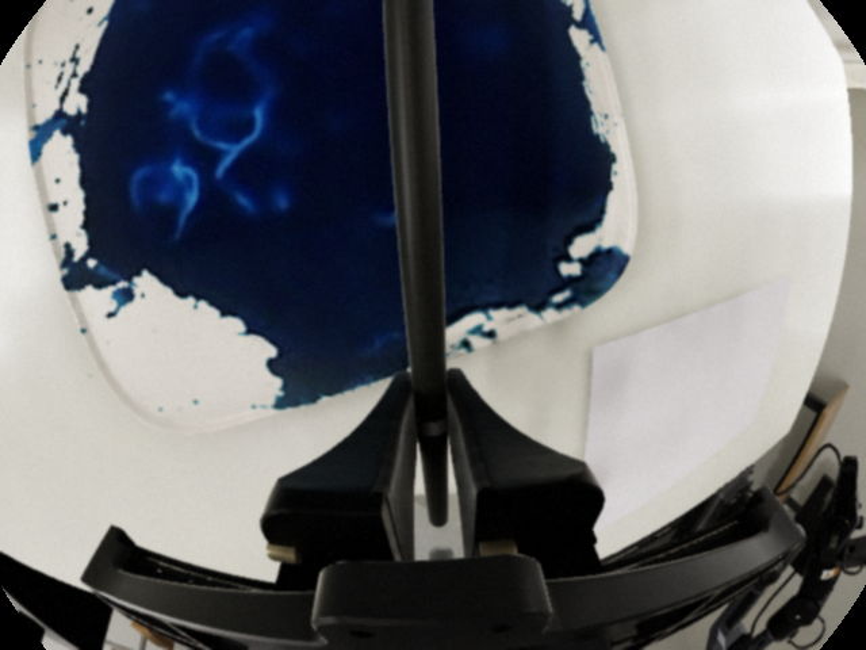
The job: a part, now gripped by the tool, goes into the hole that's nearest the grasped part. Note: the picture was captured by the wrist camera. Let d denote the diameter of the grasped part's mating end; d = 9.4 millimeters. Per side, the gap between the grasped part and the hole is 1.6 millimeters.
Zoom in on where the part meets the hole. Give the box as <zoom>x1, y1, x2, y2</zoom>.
<zoom>380, 490, 540, 650</zoom>
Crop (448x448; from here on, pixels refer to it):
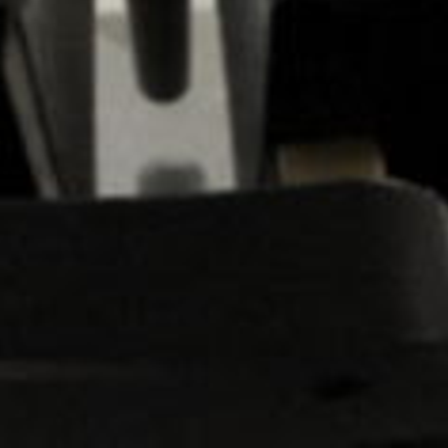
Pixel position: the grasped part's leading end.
[164, 94]
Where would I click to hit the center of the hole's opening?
[171, 183]
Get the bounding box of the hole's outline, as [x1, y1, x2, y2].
[135, 155, 207, 213]
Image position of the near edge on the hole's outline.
[172, 213]
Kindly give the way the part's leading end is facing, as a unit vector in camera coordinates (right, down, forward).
[0.05, 0.92, 0.39]
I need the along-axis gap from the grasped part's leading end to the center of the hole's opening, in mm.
32.7
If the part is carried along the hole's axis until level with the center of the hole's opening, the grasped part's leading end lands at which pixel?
[169, 195]
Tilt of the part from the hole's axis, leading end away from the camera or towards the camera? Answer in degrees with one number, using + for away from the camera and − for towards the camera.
+1
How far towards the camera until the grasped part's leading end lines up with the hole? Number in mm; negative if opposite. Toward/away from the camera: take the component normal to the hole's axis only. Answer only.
-2.5
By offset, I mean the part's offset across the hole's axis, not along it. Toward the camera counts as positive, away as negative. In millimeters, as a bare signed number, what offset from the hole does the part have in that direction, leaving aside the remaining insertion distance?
2.5
